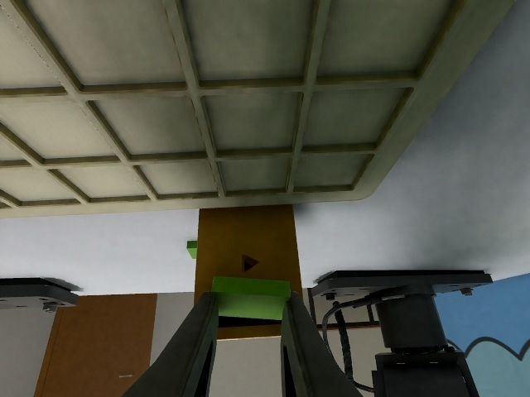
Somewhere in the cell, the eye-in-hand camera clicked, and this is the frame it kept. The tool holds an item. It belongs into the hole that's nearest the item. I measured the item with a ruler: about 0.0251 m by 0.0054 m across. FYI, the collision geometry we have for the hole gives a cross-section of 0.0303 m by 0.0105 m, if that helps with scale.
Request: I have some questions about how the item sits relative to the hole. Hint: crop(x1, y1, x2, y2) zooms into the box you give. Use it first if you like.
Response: crop(170, 237, 330, 397)
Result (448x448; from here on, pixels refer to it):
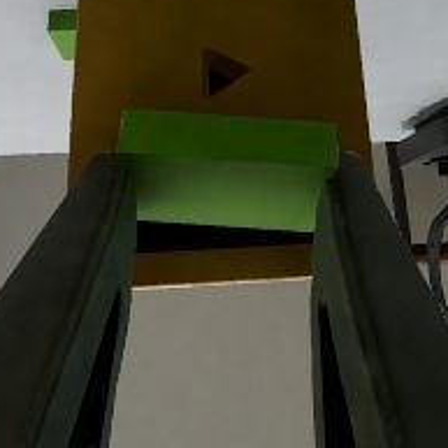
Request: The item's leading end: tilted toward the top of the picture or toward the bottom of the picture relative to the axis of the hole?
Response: down
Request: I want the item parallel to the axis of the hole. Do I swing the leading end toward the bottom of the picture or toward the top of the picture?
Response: up
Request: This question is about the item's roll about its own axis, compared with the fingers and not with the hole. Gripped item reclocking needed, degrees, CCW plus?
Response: +2°
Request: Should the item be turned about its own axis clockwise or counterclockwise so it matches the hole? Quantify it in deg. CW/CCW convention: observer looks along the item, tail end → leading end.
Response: 6 degrees counterclockwise
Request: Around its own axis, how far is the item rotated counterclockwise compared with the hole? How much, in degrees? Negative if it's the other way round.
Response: -6
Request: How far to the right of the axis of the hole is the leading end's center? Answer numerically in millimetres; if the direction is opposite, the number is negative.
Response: 0.6
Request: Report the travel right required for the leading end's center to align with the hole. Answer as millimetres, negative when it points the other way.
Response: -0.6
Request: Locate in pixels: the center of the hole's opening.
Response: (222, 208)
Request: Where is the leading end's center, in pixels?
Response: (225, 206)
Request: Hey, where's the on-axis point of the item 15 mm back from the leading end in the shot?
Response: (227, 168)
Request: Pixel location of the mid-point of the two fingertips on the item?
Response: (226, 180)
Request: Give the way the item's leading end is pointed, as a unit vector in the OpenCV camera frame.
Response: [-0.06, 0.63, 0.77]
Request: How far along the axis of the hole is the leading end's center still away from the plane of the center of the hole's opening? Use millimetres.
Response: Hard to tell when looking along the axis: probably 0 to 7 mm. A side view would help.
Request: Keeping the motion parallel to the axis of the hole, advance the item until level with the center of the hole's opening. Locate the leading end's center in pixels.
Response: (227, 209)
